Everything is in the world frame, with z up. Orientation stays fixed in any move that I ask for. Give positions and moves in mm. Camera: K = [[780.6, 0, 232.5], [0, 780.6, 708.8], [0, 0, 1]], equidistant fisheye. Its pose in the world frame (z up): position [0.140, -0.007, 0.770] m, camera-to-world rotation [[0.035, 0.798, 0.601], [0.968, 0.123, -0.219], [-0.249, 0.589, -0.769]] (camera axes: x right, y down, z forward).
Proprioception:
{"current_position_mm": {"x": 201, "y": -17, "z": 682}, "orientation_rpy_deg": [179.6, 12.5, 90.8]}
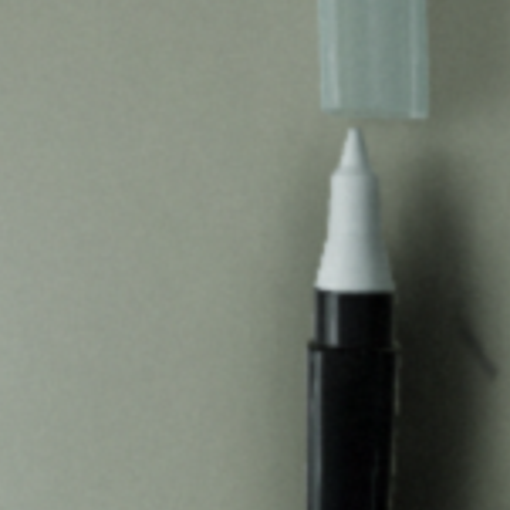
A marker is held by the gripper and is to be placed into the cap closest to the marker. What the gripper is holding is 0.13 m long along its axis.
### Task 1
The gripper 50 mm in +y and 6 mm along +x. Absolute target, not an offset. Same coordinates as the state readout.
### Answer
{"x": 207, "y": 33, "z": 682}
